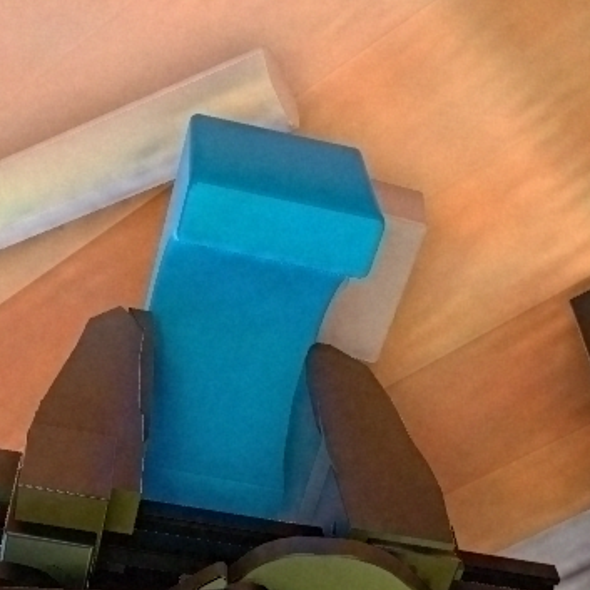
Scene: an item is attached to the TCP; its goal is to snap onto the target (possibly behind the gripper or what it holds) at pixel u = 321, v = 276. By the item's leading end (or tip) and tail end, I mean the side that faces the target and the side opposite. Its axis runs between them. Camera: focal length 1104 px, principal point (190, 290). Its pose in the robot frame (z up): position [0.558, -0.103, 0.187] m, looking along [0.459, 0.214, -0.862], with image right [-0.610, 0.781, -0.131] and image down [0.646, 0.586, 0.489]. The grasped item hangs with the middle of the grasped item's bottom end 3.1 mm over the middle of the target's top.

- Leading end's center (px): (233, 285)
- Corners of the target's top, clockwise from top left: (261, 181), (429, 222), (377, 365), (222, 326)
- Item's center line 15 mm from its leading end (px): (236, 329)
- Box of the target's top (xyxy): [222, 181, 429, 365]
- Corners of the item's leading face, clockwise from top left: (191, 108), (362, 146), (269, 436), (120, 408)
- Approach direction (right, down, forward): [0.13, -0.49, 0.86]
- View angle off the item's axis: 28 deg
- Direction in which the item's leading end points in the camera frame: [0.01, -0.48, 0.88]
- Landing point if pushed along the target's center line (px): (235, 277)
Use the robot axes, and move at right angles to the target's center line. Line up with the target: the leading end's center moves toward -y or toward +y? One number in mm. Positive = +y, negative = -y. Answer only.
11.3
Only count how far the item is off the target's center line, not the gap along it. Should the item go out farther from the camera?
No
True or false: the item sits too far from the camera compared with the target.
True
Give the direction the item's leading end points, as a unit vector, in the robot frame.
[0.09, -0.09, -0.99]
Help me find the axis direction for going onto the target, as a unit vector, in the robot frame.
[0.00, 0.00, -1.00]
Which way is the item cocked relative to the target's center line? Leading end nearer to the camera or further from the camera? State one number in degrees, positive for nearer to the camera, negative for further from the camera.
-2
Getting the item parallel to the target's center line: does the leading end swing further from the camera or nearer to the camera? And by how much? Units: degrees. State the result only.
2 deg nearer
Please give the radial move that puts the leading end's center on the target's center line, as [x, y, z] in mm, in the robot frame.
[-10.5, 11.3, 0.0]
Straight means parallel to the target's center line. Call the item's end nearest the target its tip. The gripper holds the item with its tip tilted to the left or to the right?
The tip is tilted to the left.
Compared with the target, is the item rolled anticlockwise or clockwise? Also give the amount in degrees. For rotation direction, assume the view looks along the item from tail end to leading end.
1 deg clockwise
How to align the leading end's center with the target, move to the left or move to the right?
Right
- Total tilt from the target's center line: 7 deg
